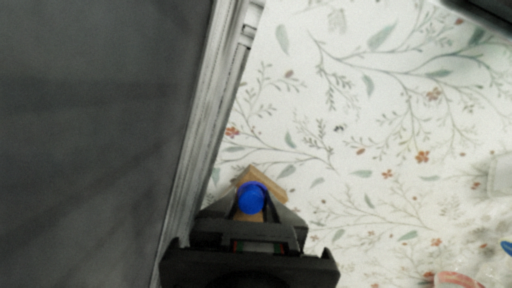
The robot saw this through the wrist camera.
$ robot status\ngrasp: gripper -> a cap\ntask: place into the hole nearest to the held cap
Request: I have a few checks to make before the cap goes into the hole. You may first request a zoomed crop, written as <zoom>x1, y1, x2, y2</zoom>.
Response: <zoom>200, 140, 300, 240</zoom>
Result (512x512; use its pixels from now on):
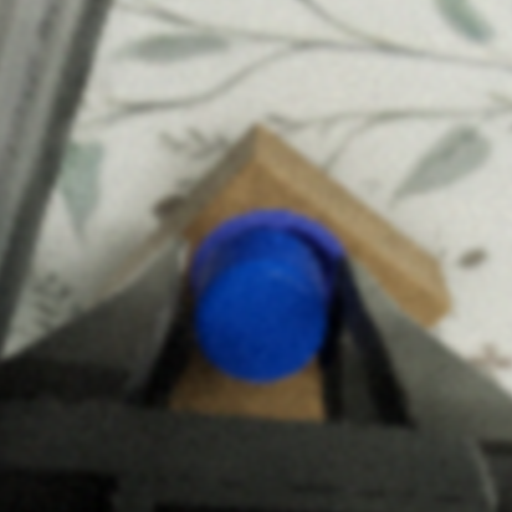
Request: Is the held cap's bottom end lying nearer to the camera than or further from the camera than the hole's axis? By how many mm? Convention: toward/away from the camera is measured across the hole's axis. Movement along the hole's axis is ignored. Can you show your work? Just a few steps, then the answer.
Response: Leading end at x=260, y=285, hole at x=271, y=280
Gap along the axis ≈ 2.7 mm
Pushed straight in, it lands at x=260, y=278
Its miss has a component of 1.7 px nearer to the camera
Scale that way ≈ 3.48 px/mm
Offset = 1.7 / 3.48 = 0.5 mm
So: nearer, 0.5 mm
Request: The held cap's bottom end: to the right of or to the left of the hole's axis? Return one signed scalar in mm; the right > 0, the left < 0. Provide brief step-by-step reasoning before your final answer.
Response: Leading end at x=260, y=285, hole at x=271, y=280
Gap along the axis ≈ 2.7 mm
Pushed straight in, it lands at x=260, y=278
Its miss has a component of 10.2 px to the left
Scale that way ≈ 4.09 px/mm
Offset = 10.2 / 4.09 = 2.5 mm
So: -2.5
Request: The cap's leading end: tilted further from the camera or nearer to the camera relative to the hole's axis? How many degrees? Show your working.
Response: If it were straight, the cap would be seen about 37° from end-on
It's seen about 30° from end-on
Its back end leans 37 - 30 = 7° nearer to the camera, so its leading end points further from the camera
So: further, 7°
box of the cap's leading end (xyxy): [198, 227, 323, 341]
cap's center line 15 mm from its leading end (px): x=260, y=321
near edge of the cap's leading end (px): x=262, y=227
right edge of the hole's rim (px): x=336, y=282
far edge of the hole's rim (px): x=269, y=334
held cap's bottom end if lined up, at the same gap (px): x=270, y=287
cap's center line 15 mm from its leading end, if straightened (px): x=258, y=327
